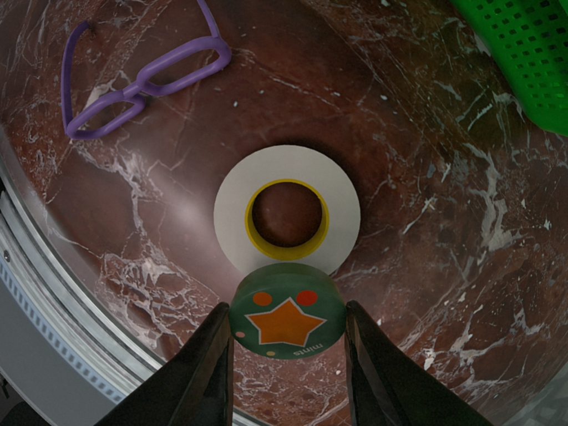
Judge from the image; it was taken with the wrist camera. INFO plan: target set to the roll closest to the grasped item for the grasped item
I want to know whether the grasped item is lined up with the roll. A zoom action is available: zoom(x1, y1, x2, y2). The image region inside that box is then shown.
zoom(120, 70, 450, 400)
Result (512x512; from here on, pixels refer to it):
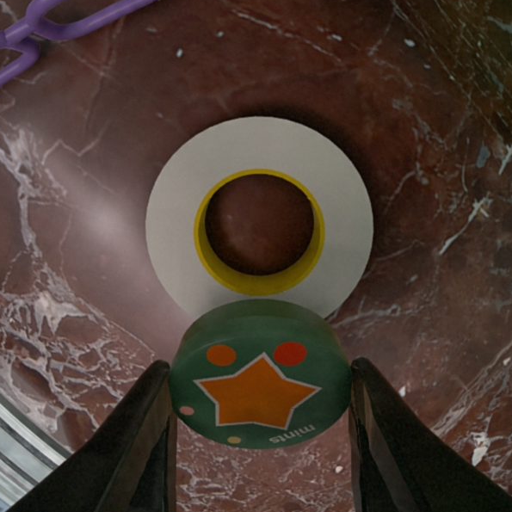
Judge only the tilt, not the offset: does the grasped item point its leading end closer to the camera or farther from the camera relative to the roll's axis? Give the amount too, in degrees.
Closer, 12 deg
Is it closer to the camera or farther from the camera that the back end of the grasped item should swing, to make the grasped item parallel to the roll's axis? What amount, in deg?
Closer, 12 deg
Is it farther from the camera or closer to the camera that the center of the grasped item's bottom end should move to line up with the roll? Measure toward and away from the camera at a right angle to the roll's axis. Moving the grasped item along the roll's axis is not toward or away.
Closer
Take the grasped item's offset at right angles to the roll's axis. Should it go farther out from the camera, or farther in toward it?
Farther in toward the camera, 30.9 mm.
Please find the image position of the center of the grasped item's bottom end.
(259, 361)
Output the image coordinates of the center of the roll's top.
(259, 235)
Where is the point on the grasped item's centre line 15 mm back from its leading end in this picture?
(260, 402)
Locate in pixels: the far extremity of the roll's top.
(258, 338)
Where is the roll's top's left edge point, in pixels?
(145, 233)
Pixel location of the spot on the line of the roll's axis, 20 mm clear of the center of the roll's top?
(258, 254)
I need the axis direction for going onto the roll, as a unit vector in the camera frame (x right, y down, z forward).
[0.02, -0.22, 0.98]
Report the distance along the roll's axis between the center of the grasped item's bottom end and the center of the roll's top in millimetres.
Hard to tell when looking along the axis: about 12 to 25 mm. A side view would help.
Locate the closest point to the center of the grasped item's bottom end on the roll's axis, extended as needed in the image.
(258, 257)
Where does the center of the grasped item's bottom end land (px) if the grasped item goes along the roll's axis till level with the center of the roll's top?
(260, 324)
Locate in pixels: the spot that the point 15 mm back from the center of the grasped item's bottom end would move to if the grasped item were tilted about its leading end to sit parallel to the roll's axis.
(259, 393)
